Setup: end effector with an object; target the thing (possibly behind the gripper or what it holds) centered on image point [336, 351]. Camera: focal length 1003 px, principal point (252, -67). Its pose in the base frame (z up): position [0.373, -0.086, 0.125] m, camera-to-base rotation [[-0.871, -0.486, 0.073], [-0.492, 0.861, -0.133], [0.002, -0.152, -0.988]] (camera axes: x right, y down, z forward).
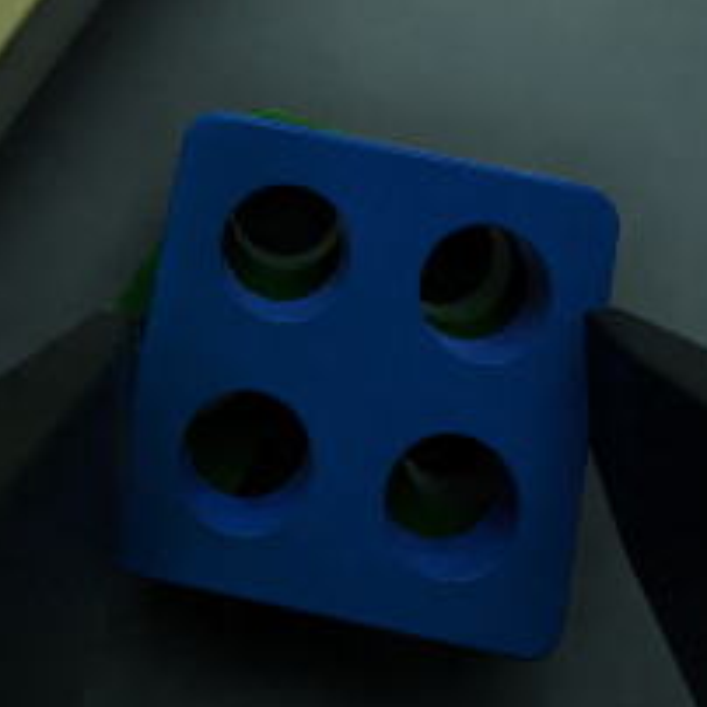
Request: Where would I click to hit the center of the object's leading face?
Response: (358, 353)
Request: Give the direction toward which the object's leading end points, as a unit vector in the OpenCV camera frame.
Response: [0.00, 0.15, 0.99]
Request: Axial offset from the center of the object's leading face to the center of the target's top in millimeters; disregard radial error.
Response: Can't tell exactly from nearly end-on: roughly 0 to 12 mm. A look from the side would help.
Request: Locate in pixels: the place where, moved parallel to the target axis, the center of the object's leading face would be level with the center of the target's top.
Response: (354, 344)
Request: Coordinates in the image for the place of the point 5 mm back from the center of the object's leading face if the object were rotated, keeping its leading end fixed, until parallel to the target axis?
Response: (363, 366)
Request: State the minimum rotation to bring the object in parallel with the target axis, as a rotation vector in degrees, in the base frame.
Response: [0, 0, 0]
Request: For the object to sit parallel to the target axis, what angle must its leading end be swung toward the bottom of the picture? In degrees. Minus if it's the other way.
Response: 0
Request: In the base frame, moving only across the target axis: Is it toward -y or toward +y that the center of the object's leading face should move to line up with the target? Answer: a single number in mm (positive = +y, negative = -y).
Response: 1.6
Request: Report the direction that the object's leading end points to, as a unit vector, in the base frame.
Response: [0.00, 0.00, -1.00]
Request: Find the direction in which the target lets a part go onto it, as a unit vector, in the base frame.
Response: [0.00, 0.00, -1.00]
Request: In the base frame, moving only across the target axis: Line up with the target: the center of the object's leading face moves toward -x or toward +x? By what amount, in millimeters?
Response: +x, 1.4 mm
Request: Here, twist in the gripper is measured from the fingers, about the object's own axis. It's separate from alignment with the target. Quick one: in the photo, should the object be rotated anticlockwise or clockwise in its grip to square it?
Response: It should be rotated anticlockwise in its grip.
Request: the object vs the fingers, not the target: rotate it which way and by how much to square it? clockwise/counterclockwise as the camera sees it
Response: counterclockwise, 12°
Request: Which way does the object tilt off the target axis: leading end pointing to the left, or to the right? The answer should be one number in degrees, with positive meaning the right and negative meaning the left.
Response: 0
